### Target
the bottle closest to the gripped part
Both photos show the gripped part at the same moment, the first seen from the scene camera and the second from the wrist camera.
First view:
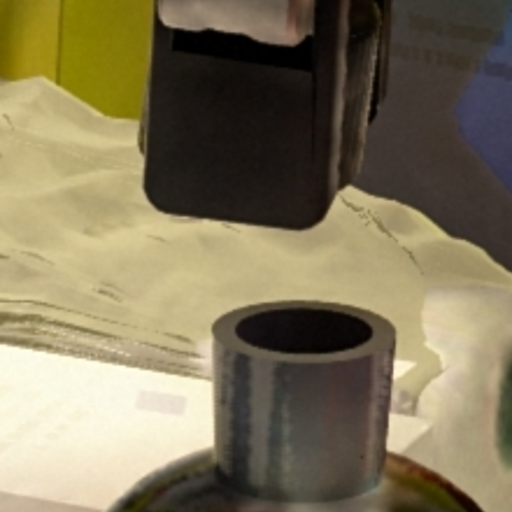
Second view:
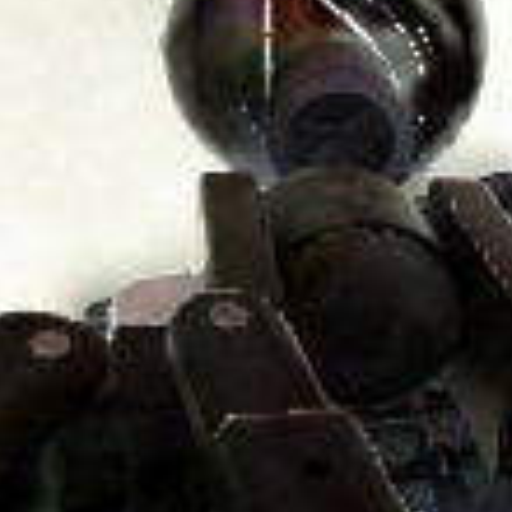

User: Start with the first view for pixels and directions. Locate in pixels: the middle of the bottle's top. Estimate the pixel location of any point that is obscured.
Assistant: (303, 330)
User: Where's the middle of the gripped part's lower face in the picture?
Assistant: (248, 155)
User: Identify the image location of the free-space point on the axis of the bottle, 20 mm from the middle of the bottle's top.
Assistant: (308, 171)
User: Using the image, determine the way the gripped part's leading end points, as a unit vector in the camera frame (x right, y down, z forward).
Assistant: [-0.08, 0.87, 0.48]
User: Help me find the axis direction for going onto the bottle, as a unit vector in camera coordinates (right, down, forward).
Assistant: [0.01, 0.93, 0.36]
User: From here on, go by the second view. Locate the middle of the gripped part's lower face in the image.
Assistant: (329, 252)
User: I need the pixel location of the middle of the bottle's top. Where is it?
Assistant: (339, 141)
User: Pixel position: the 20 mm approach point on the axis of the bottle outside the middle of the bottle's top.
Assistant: (350, 203)
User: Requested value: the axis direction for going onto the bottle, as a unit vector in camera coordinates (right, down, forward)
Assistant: [0.14, -0.38, 0.92]
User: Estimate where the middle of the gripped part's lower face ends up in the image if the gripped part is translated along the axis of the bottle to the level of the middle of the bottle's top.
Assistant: (320, 184)
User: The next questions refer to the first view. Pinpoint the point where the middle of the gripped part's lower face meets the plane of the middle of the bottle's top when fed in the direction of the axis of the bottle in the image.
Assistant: (244, 318)
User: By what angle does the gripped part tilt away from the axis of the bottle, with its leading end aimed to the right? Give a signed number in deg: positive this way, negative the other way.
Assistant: -5
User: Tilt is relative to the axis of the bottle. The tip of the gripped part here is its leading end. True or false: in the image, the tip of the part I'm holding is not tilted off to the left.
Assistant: False
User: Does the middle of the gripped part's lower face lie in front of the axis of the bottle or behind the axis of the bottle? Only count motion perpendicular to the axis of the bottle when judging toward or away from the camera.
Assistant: Behind
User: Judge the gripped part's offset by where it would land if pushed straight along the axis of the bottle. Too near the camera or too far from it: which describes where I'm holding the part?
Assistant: Too far from it.
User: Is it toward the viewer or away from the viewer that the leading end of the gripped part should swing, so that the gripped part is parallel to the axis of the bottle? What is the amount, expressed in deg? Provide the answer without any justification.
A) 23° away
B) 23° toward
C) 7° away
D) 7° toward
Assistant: D
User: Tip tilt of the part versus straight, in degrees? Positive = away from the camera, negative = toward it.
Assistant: +7°
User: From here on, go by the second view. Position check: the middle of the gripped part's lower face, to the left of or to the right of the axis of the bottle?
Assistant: Left
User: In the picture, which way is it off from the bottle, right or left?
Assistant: left
